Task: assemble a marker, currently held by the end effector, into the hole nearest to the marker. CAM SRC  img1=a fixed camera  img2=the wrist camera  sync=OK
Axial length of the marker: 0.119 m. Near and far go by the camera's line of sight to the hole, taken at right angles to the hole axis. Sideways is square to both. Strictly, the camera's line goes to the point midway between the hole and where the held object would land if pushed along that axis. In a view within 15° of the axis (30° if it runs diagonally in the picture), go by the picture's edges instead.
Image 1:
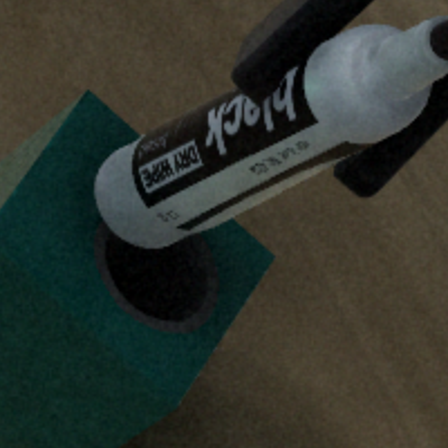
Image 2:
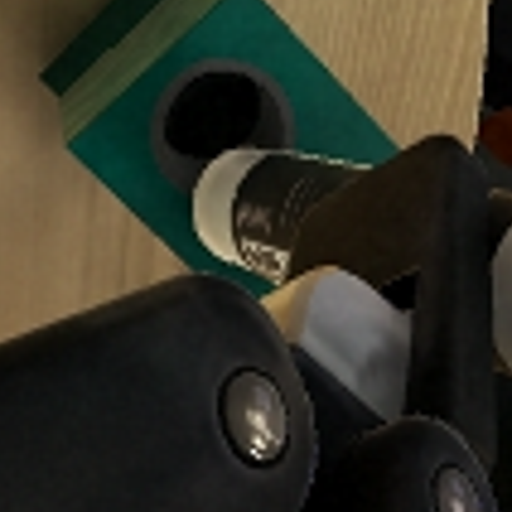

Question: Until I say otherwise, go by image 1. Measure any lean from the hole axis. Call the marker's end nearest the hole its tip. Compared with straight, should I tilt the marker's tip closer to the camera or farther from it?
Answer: Closer to the camera.
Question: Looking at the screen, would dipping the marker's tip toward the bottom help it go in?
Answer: Yes
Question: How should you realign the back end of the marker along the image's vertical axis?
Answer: Tilt it up
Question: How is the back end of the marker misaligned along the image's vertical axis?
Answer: Tilted down
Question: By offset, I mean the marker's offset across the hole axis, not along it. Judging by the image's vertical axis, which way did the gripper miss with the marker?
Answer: Up
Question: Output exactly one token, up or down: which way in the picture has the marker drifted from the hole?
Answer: up
